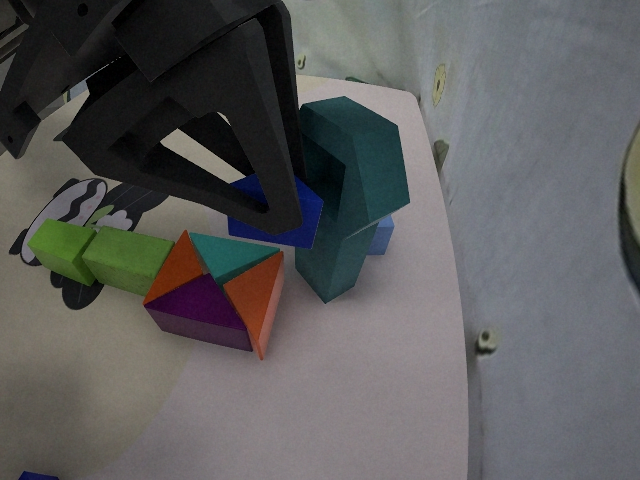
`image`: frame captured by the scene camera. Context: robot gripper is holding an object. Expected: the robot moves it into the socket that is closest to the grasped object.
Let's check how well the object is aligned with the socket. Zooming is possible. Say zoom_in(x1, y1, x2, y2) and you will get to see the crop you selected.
zoom_in(150, 80, 400, 330)
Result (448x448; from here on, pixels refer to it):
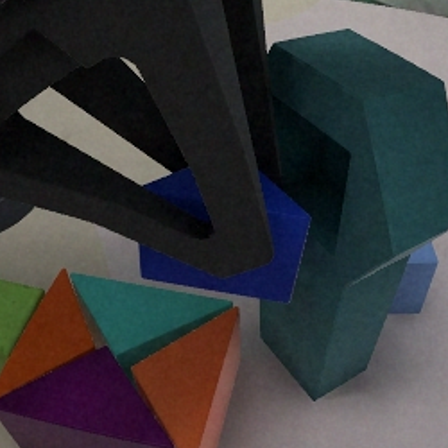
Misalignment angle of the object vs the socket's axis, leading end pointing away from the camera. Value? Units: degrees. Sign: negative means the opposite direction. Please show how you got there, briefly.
Leading end at [264, 226]
20 mm back along its center line: [193, 259]
If it were straight, that would be at [189, 258]
The difference has a component of 2.8 px closer to the camera
At about 1.32 px/mm, that's 2.8 / 1.32 = 2.1 mm
Its tail end leans asin(2.1 / 20) = 6° that way, so its leading end points farther from the camera
=> 6
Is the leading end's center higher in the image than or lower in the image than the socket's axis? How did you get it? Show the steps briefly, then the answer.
Leading end at [264, 226], socket at [303, 175]
Gap along the axis ≈ 10.4 mm
Pushed straight in, it lands at [299, 212]
Its miss has a component of 32.9 px down in the image
Scale that way ≈ 4.18 px/mm
Offset = 32.9 / 4.18 = 7.9 mm
=> lower
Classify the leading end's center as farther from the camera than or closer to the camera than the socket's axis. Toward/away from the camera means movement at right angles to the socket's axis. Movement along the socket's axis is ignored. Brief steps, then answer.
Leading end at [264, 226], socket at [303, 175]
Gap along the axis ≈ 10.4 mm
Pushed straight in, it lands at [299, 212]
Its miss has a component of 16.8 px farther from the camera
Scale that way ≈ 2.1 px/mm
Offset = 16.8 / 2.1 = 8.0 mm
=> farther
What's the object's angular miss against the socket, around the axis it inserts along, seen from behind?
5 degrees clockwise
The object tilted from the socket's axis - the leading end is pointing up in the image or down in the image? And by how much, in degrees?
1° up
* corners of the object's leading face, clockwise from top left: [236, 148], [313, 216], [291, 302], [226, 234]
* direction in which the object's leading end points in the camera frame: [0.74, -0.41, 0.53]
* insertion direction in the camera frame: [0.80, -0.40, 0.45]
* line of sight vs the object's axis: 59°
